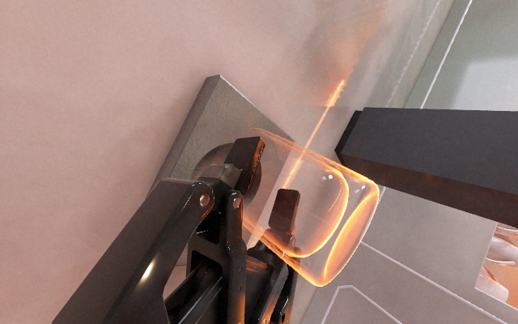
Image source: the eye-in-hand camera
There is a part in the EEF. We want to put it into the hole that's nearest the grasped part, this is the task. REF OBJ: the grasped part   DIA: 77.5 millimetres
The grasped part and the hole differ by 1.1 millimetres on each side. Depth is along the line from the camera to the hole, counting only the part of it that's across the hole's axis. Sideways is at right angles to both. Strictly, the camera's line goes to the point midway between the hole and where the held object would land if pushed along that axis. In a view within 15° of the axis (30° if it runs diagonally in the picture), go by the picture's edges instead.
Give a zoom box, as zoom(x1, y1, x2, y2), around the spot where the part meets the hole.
zoom(100, 20, 390, 310)
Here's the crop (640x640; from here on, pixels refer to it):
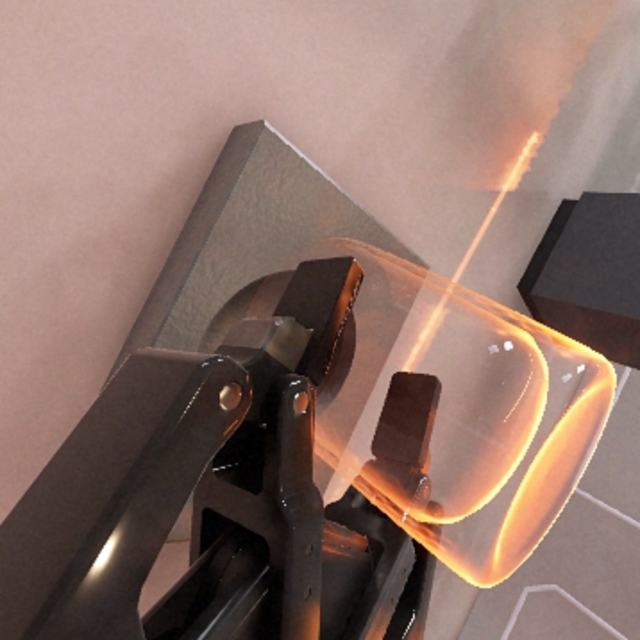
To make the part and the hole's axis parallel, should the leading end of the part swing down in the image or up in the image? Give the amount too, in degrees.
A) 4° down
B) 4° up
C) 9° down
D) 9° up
A
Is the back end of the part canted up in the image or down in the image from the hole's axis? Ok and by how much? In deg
Down, 4°
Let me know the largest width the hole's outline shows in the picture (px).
188 px
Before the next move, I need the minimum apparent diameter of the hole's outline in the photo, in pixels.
145 px
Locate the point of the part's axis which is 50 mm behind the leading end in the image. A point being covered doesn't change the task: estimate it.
[418, 388]
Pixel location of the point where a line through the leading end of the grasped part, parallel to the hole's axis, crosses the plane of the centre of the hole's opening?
[310, 321]
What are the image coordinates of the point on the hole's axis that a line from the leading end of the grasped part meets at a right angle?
[304, 372]
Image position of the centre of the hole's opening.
[287, 360]
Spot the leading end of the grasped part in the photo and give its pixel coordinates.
[328, 330]
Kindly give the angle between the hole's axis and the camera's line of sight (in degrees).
39°
